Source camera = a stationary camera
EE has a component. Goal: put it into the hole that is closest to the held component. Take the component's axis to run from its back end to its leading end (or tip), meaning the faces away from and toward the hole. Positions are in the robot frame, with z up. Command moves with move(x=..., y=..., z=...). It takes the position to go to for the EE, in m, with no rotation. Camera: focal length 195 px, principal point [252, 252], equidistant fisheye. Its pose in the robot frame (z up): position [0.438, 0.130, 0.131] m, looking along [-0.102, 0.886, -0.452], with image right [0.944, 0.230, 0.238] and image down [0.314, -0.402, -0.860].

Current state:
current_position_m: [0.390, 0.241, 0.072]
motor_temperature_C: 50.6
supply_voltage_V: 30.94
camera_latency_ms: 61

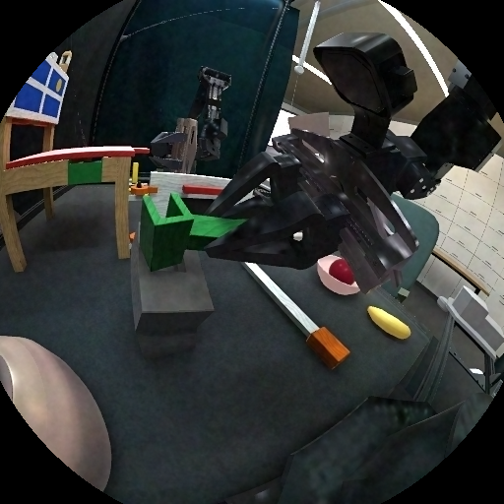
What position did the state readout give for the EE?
[0.390, 0.241, 0.072]
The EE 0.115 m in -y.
move(x=0.390, y=0.126, z=0.072)
